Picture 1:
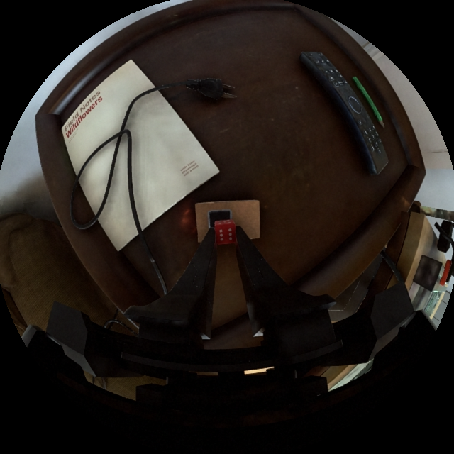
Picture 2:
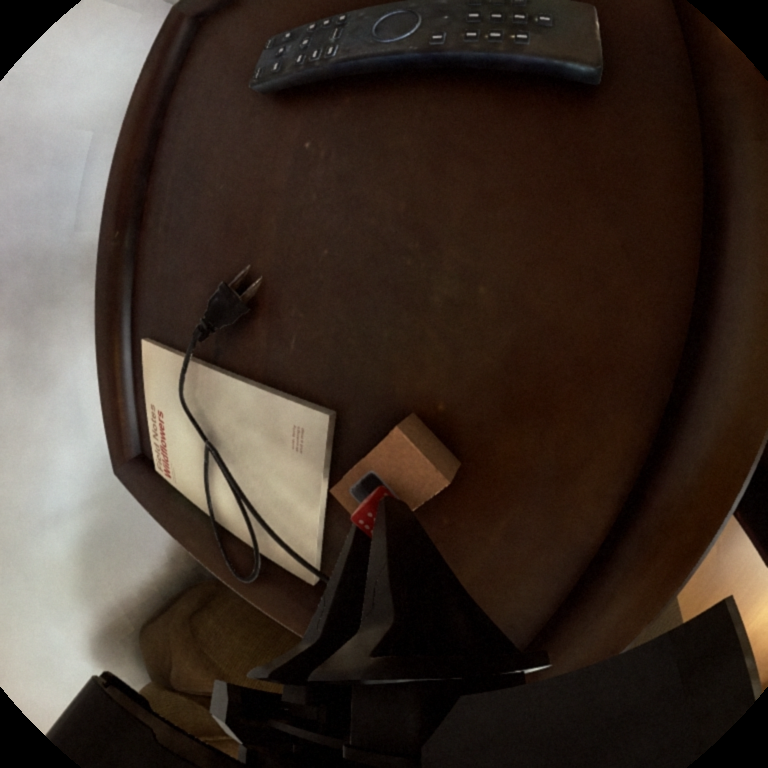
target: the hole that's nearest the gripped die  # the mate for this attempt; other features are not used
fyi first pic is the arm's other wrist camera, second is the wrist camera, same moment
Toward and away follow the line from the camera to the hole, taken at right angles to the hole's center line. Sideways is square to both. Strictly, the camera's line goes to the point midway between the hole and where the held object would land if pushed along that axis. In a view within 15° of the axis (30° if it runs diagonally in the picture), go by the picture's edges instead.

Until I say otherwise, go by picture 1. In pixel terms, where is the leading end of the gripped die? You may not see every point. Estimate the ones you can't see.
x=224, y=228
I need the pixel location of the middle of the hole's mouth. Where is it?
x=220, y=221
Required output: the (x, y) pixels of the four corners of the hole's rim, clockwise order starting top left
x=208, y=211, x=230, y=210, x=231, y=232, x=210, y=233
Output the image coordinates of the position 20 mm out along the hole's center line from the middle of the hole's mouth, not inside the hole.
x=220, y=227
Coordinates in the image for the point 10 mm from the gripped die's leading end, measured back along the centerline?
x=225, y=232
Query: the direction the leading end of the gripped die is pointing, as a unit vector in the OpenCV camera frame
[-0.07, -0.27, 0.96]
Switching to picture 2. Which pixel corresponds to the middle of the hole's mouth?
x=373, y=495
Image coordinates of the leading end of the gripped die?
x=385, y=503
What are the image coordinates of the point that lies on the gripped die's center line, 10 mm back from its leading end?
x=375, y=517
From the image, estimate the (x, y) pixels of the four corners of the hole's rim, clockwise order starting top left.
x=349, y=490, x=371, y=471, x=400, y=500, x=375, y=518
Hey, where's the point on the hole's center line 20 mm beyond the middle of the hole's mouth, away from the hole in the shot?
x=349, y=520
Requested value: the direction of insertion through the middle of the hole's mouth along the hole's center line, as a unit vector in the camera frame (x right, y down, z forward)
[0.42, -0.20, 0.88]
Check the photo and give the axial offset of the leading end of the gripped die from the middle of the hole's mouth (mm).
2
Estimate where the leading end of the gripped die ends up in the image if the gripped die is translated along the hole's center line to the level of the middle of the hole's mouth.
x=386, y=501
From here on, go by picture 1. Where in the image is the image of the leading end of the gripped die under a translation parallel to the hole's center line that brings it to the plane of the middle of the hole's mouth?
x=224, y=228
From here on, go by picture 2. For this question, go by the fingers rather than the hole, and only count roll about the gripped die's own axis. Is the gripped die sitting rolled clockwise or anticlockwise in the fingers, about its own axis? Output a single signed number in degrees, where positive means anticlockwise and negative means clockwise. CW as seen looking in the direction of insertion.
1.7
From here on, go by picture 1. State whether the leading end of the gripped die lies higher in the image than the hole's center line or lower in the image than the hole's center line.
Lower
